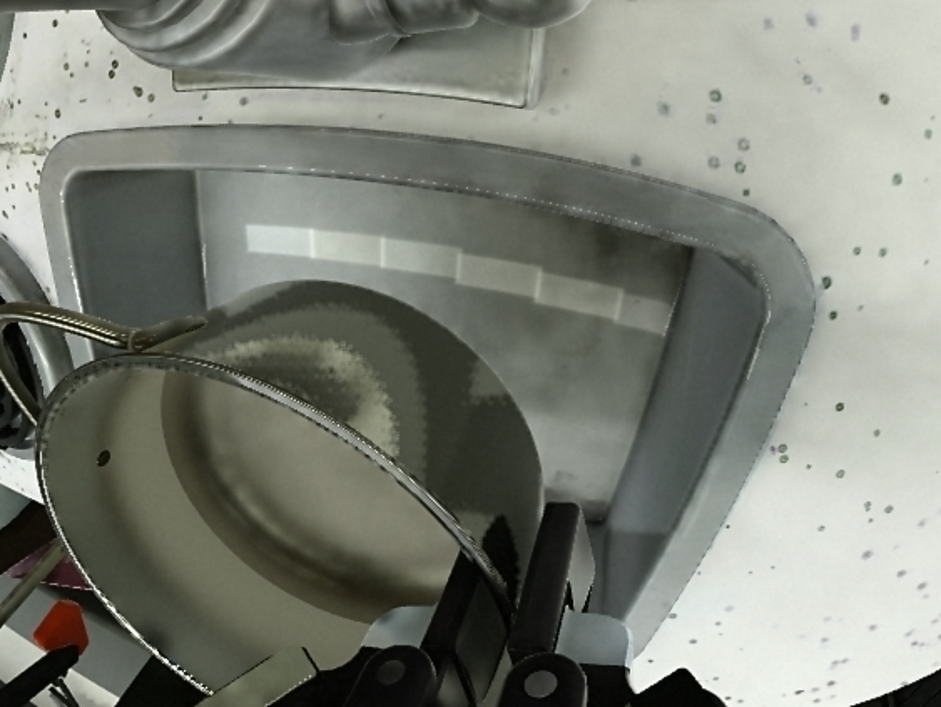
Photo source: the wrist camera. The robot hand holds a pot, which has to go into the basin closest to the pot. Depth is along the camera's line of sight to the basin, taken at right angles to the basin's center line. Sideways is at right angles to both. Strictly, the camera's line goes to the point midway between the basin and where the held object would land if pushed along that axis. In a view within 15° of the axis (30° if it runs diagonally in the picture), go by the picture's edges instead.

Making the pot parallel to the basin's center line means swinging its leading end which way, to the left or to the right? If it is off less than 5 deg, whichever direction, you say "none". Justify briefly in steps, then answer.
Leading end at (350, 457)
50 mm back along its center line: (265, 577)
If it were straight, that would be at (268, 577)
The difference has a component of 1.9 px to the left
At about 4.19 px/mm, that's 1.9 / 4.19 = 0.5 mm
Its tail end leans asin(0.5 / 50) = 1° that way, so its leading end points to the right
Answer: none
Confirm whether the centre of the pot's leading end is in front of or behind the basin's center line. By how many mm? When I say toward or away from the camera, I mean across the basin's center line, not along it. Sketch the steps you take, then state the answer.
Leading end at (350, 457), basin at (340, 422)
Gap along the axis ≈ 18.5 mm
Pushed straight in, it lands at (373, 424)
Its miss has a component of 18.1 px toward the viewer
Scale that way ≈ 2.35 px/mm
Offset = 18.1 / 2.35 = 7.7 mm
Answer: 7.7 mm in front
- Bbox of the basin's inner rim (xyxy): [56, 170, 784, 660]
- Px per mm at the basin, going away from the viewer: 2.3
